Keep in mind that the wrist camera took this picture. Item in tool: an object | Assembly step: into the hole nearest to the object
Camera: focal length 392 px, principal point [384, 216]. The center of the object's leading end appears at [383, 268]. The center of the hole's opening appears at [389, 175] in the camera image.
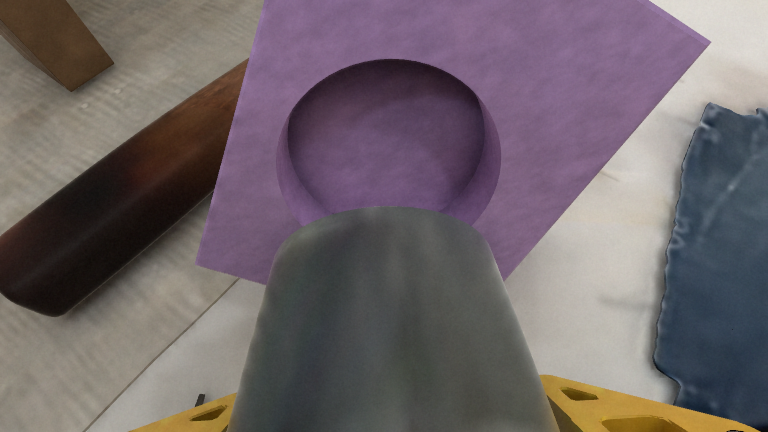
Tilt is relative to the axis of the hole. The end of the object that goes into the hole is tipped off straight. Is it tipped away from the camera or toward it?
toward

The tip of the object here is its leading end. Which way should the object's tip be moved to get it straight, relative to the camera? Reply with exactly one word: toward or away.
away

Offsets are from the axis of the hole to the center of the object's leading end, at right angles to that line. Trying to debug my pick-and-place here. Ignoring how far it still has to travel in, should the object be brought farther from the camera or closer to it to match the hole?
Closer
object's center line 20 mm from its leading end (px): [387, 350]
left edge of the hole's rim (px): [278, 183]
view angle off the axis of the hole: 29 degrees
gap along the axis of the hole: 1.89 cm
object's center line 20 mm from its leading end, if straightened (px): [386, 335]
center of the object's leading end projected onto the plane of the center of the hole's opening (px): [380, 222]
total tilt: 17 degrees
